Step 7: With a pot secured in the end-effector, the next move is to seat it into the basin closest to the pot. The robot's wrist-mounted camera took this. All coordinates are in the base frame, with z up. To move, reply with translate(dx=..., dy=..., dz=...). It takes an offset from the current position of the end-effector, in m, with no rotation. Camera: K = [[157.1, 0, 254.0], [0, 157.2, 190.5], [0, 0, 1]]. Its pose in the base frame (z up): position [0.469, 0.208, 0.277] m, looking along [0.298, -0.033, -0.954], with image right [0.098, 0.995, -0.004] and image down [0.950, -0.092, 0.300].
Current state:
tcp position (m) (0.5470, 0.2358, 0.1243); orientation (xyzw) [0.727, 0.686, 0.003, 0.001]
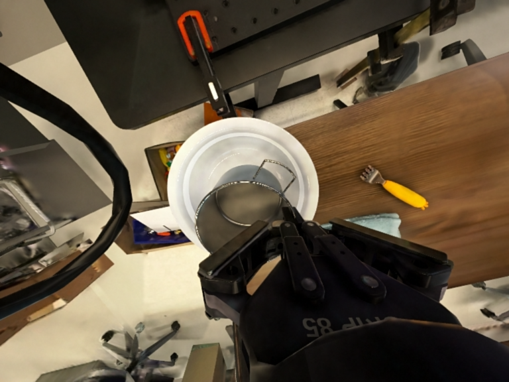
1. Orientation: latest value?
[0.727, 0.686, 0.003, 0.001]
